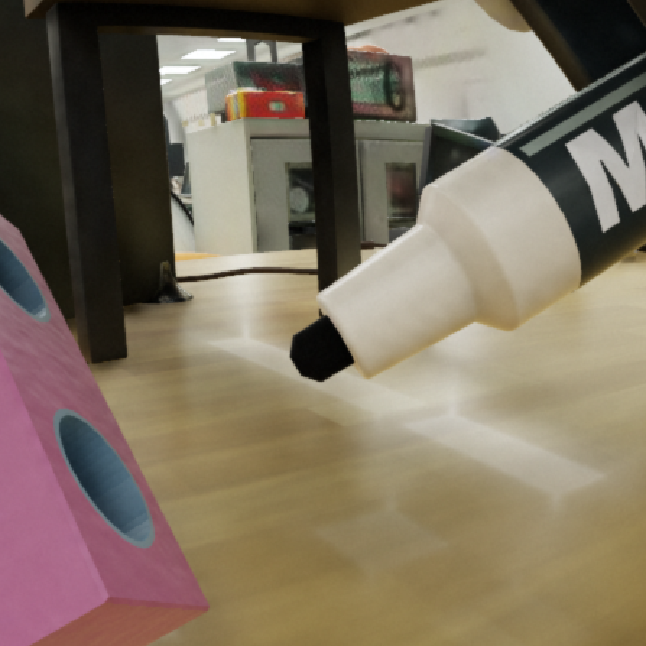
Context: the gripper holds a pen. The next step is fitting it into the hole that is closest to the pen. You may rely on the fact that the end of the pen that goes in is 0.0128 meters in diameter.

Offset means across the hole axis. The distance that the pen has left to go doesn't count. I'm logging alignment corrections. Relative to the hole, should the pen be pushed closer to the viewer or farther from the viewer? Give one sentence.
It should be pushed farther from the viewer.

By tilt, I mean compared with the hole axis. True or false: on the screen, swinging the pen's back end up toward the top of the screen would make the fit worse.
False

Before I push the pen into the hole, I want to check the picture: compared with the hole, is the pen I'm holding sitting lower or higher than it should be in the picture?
lower

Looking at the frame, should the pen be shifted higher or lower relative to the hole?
Higher
